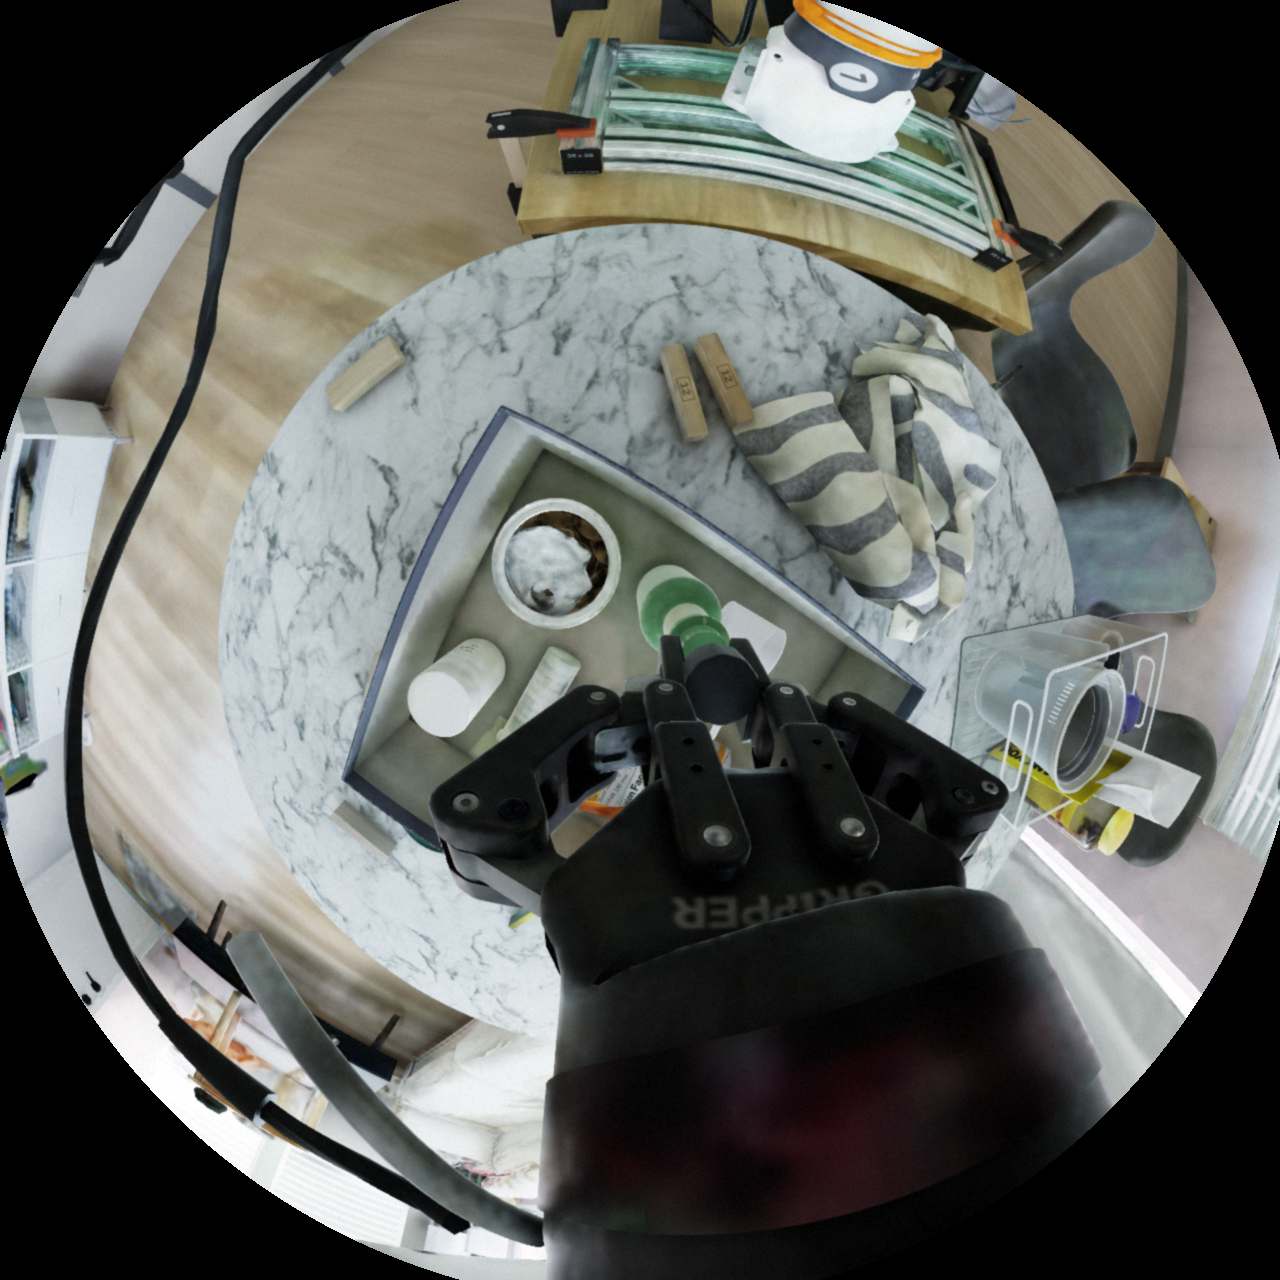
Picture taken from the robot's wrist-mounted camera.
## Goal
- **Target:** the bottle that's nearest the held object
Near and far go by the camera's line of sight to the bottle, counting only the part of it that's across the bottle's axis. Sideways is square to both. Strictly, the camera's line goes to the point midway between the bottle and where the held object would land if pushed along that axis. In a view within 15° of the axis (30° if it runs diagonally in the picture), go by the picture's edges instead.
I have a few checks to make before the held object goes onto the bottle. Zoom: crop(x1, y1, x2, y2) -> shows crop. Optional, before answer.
crop(620, 590, 800, 770)
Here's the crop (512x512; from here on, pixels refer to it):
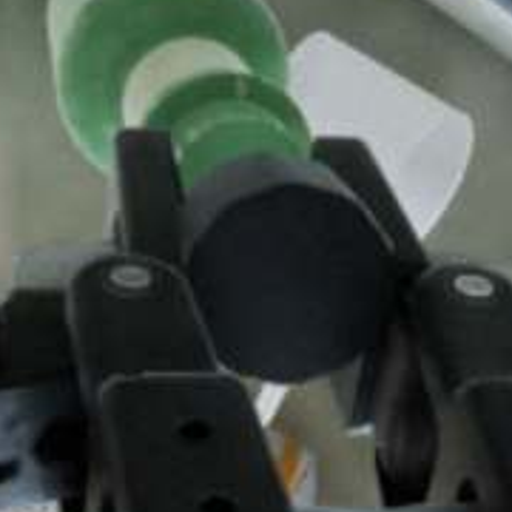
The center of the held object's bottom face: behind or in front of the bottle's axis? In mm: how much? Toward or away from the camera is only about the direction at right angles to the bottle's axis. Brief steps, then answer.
Leading end at (266, 245), bottle at (242, 190)
Gap along the axis ≈ 37.2 mm
Pushed straight on, it lands at (219, 163)
Its miss has a component of 35.1 px toward the viewer
Scale that way ≈ 6.76 px/mm
Offset = 35.1 / 6.76 = 5.2 mm
Answer: 5.2 mm in front
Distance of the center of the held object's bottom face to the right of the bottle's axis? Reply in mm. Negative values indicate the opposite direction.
-0.9
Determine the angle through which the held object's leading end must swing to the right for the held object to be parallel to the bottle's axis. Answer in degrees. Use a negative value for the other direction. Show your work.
Leading end at (266, 245)
10 mm back along its center line: (282, 275)
If it were straight, that would be at (283, 275)
The difference has a component of 1.2 px to the left
At about 9.44 px/mm, that's 1.2 / 9.44 = 0.1 mm
Its rear end leans asin(0.1 / 10) = 1° that way, so its leading end points to the right
Answer: -1
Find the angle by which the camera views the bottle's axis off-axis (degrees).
18
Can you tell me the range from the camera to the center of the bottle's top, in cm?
18.5 cm
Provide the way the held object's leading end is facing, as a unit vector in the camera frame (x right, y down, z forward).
[-0.01, -0.24, 0.97]
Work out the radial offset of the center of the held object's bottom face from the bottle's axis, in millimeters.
5.3
